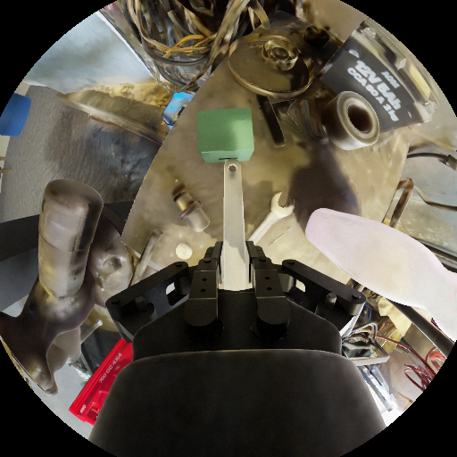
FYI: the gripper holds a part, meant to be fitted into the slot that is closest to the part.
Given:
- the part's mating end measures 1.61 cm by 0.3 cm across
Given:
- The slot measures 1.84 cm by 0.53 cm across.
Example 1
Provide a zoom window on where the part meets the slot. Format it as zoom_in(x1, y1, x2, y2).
zoom_in(180, 130, 280, 230)
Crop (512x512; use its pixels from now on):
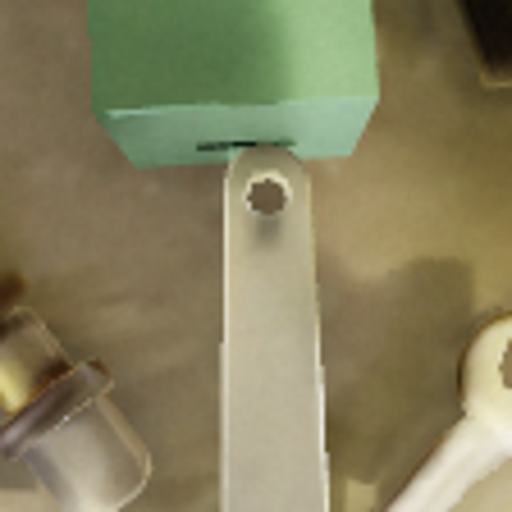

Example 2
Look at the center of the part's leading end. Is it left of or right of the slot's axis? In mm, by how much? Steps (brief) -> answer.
Leading end at (265, 144), slot at (246, 144)
Gap along the axis ≈ 1.1 mm
Pushed straight in, it lands at (265, 138)
Its miss has a component of 19.6 px right
Scale that way ≈ 5.56 px/mm
Offset = 19.6 / 5.56 = 3.5 mm
Answer: 3.5 mm right

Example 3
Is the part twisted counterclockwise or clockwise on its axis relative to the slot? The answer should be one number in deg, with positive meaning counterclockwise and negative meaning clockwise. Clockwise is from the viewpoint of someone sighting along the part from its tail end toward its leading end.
-1

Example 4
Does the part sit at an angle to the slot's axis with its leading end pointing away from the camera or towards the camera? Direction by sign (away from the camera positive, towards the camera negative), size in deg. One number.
8
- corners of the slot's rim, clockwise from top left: (194, 144), (297, 139), (295, 145), (196, 150)
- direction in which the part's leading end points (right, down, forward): [-0.02, -1.00, -0.05]
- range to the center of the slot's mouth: 16.8 cm
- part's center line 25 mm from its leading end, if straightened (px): (273, 281)
